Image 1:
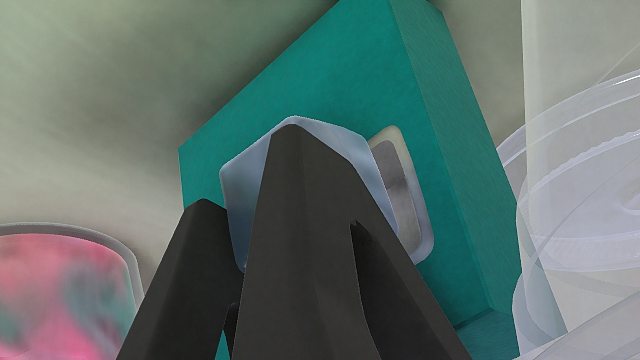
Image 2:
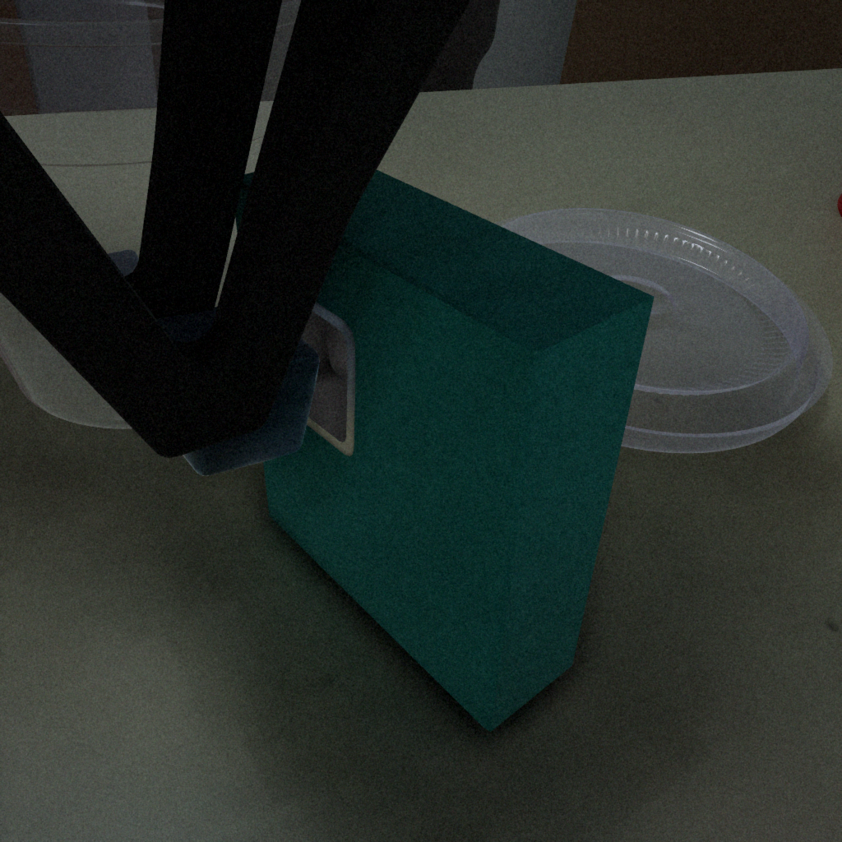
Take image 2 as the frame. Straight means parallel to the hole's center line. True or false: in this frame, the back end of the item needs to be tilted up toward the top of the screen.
False
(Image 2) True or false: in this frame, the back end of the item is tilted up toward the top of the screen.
True
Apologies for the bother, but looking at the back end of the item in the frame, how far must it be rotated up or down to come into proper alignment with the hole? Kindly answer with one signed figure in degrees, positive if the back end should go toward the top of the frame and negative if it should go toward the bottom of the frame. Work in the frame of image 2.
-8°
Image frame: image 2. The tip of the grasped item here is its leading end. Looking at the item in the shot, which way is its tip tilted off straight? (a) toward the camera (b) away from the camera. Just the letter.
b
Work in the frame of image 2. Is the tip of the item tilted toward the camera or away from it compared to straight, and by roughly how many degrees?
Away from the camera, 4°
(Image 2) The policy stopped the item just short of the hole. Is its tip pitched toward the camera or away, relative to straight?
Its tip is pitched away from the camera.
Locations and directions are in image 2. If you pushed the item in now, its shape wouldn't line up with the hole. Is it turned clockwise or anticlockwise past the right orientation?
It's turned clockwise past it.
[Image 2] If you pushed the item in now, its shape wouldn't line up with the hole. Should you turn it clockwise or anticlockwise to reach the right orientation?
Turn it anticlockwise.
